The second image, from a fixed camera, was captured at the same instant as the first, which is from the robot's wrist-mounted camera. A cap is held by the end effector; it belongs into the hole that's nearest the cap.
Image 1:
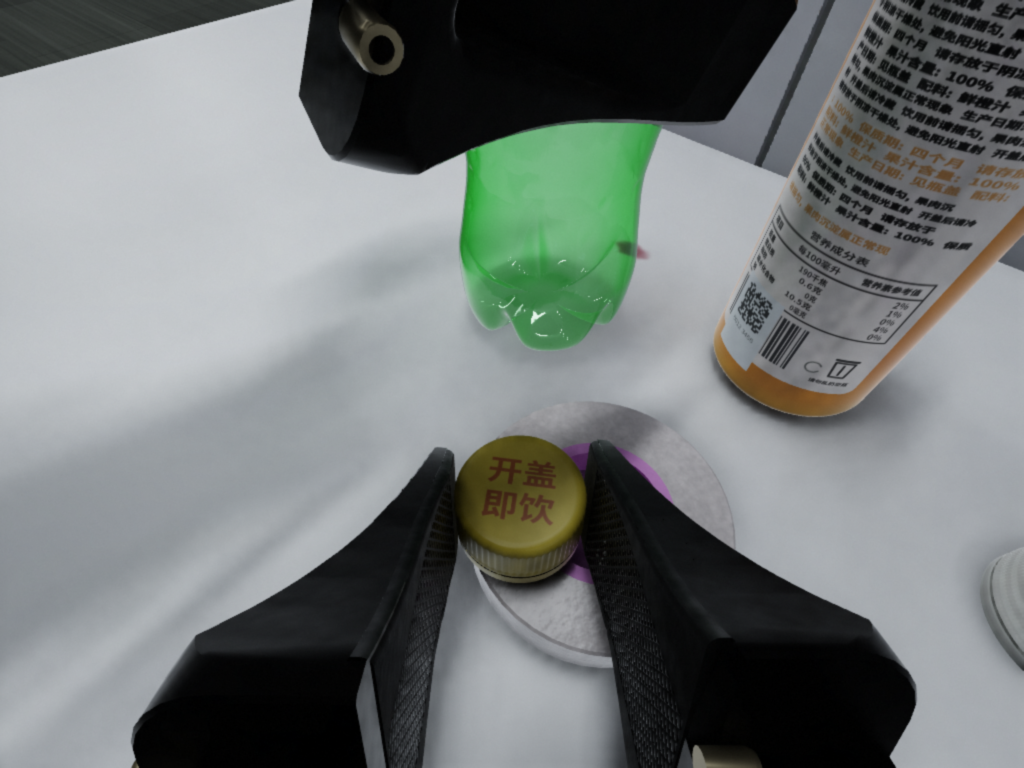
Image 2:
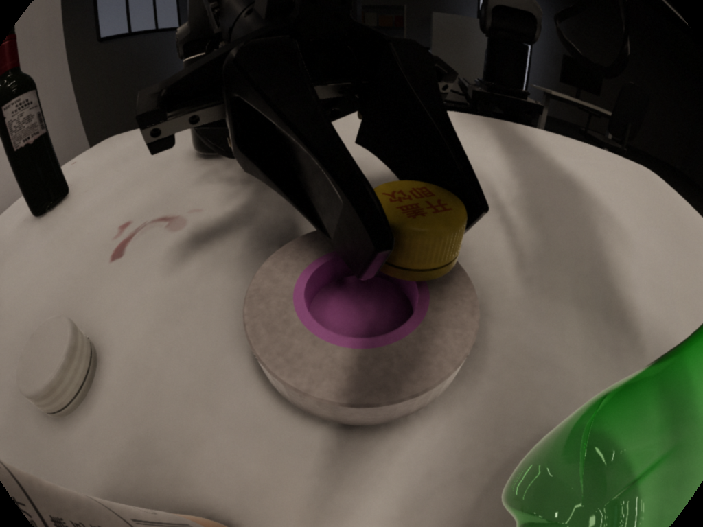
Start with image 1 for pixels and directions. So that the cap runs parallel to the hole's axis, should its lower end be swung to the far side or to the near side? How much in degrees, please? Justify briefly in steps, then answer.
If it were straight, the cap would be seen about 22° from end-on
It's seen about 23° from end-on
Its top leans 23 - 22 = 1° to the far side, so its lower end points to the near side
Answer: 1° to the far side
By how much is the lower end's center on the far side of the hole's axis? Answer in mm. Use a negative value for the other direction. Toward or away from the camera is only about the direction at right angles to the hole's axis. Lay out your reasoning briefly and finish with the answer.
Image 1: lower end at (519, 520), hole at (599, 507)
Image 2: lower end at (410, 246), hole at (361, 289)
Let g be the gap along the axis, d the offset away from image 1's camera, and s the offset to the right in image 1
s ≈ -19.0 mm
In image 1 it looks -10.3 mm out along the axis: 0.43 g + 0.89 d + 0.14 s = -10.3
In image 2 it looks 13.5 mm out along the axis: 0.68 g - 0.7 d - 0.2 s = 13.5
Solving: g = 3.6 mm, d = -10.3 mm
Answer: -10.3
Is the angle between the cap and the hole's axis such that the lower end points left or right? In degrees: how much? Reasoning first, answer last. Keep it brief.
Lower end at (519, 520)
10 mm back along its center line: (519, 502)
If it were straight, that would be at (520, 503)
The difference has a component of 0.6 px left
At about 4.31 px/mm, that's 0.6 / 4.31 = 0.1 mm
Its top leans asin(0.1 / 10) = 1° that way, so its lower end points right
Answer: 1° right
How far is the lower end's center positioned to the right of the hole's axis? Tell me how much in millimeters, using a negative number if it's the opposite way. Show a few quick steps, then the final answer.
Lower end at (519, 520), hole at (599, 507)
Gap along the axis ≈ 3.7 mm
Pushed straight in, it lands at (518, 525)
Its miss has a component of 75.0 px left
Scale that way ≈ 3.94 px/mm
Offset = 75.0 / 3.94 = 19.0 mm
Answer: -19.0
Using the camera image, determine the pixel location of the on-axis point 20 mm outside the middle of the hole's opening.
(613, 471)
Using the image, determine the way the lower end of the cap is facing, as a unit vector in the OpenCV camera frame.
[-0.01, 0.62, 0.78]
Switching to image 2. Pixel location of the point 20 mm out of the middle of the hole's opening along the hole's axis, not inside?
(361, 232)
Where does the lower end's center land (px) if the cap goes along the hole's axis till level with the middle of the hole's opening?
(409, 255)
